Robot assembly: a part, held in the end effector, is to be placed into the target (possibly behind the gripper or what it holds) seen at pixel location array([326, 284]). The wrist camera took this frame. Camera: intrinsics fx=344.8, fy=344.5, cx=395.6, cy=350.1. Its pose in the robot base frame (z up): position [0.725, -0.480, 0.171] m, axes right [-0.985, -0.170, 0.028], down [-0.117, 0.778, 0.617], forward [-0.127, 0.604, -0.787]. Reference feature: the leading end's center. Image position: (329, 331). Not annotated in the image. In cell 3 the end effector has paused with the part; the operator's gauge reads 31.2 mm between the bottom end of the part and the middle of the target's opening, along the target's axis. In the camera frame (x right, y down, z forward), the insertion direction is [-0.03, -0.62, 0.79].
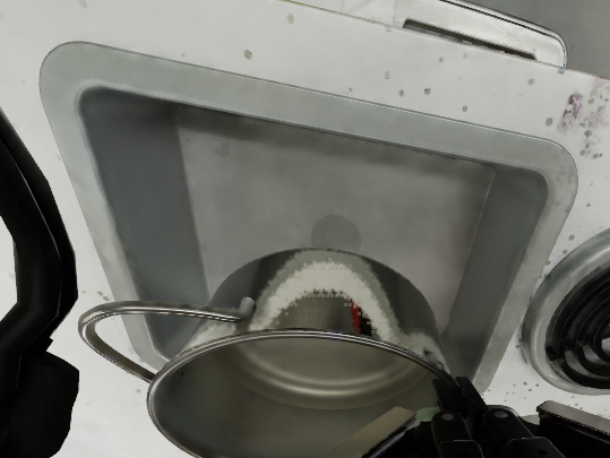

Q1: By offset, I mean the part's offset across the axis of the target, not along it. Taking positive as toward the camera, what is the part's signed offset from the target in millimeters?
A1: -11 mm
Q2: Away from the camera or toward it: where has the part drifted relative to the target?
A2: Away from it
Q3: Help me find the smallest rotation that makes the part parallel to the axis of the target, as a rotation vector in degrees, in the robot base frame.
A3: [11, 3, 0]
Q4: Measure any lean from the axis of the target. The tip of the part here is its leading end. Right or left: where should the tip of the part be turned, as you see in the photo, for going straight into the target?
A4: right
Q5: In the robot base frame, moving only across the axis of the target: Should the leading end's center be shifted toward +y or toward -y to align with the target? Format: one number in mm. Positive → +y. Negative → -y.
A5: -12
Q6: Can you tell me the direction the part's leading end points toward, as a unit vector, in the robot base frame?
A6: [0.06, -0.20, -0.98]
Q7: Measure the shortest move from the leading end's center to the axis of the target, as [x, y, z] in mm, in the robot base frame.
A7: [6.0, -11.8, 0.0]
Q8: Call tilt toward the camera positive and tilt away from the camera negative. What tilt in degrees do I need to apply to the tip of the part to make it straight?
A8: -11°
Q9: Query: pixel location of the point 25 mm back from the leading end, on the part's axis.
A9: (325, 366)
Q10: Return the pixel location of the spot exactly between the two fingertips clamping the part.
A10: (449, 394)
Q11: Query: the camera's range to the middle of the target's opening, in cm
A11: 21.6 cm
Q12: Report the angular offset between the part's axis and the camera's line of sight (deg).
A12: 47
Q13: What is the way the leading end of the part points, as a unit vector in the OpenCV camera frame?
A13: [-0.05, -0.76, 0.64]
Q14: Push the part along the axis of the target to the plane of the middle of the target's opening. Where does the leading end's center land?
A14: (335, 302)
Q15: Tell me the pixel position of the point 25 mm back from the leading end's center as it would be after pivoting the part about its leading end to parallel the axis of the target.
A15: (322, 359)
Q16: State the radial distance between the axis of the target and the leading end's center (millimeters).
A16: 13
